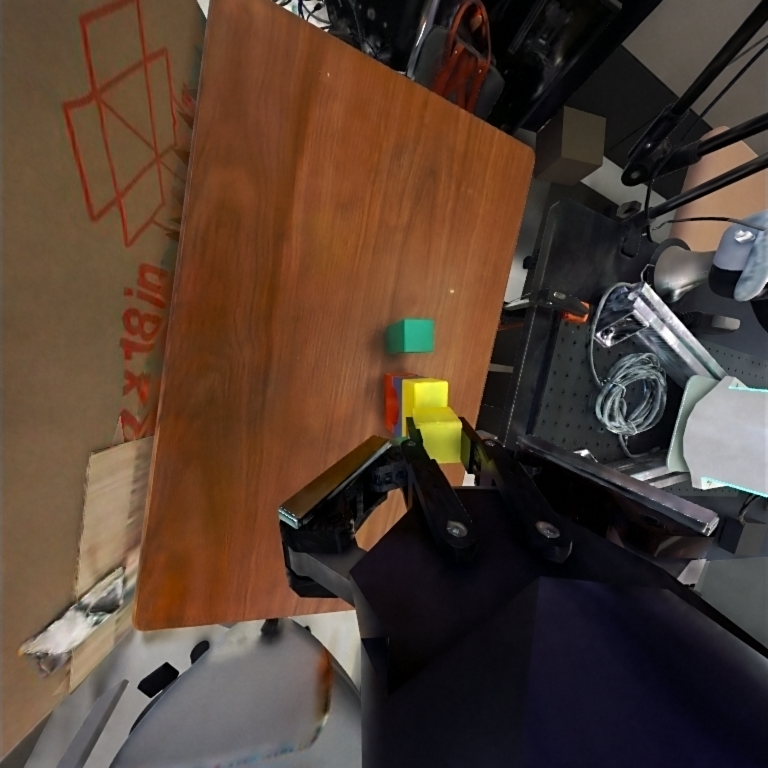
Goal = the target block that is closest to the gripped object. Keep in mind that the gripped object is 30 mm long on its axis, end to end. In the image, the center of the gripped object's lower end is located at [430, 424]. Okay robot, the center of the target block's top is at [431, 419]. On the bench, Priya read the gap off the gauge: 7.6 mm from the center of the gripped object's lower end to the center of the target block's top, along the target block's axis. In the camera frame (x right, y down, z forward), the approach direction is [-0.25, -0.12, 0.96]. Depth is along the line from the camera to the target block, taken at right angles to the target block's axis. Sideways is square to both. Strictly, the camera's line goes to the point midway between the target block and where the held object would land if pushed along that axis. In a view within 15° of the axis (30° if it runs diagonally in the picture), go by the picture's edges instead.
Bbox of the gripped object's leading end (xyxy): [410, 405, 450, 443]
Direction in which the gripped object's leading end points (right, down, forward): [0.01, -0.22, 0.97]
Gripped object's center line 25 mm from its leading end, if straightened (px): [448, 436]
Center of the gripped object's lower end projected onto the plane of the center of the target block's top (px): [426, 422]
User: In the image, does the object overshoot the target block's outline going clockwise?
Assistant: No.
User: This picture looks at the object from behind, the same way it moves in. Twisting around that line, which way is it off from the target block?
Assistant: Counterclockwise.
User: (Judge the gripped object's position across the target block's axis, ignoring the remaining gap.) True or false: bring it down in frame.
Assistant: False
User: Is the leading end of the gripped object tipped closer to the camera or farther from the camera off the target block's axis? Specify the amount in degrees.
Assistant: Farther, 9.8°
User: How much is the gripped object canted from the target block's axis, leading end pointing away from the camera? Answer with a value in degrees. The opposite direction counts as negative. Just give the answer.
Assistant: 9.8
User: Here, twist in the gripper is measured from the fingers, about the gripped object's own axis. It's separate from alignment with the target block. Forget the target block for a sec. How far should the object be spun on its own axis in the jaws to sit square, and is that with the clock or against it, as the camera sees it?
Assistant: 2.8 degrees with the clock
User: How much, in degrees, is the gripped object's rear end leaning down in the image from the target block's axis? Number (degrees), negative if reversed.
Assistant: 13.4
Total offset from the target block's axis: 4.4 mm
